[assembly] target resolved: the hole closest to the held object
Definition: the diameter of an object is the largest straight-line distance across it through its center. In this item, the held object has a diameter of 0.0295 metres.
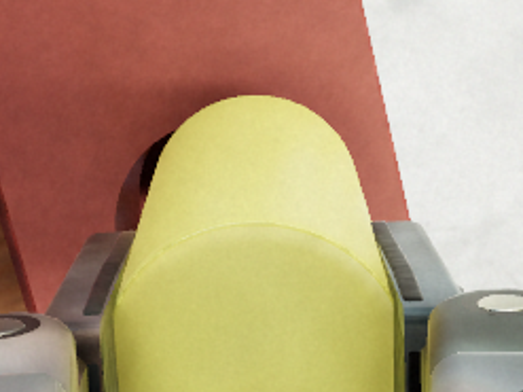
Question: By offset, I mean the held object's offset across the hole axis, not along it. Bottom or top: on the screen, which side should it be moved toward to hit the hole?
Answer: bottom

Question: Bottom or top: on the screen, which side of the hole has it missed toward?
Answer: top

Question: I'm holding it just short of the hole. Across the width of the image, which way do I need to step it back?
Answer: To the left.

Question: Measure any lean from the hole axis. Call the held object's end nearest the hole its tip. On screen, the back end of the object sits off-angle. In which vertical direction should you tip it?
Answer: Up

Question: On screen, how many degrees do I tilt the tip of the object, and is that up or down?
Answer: 8°, down
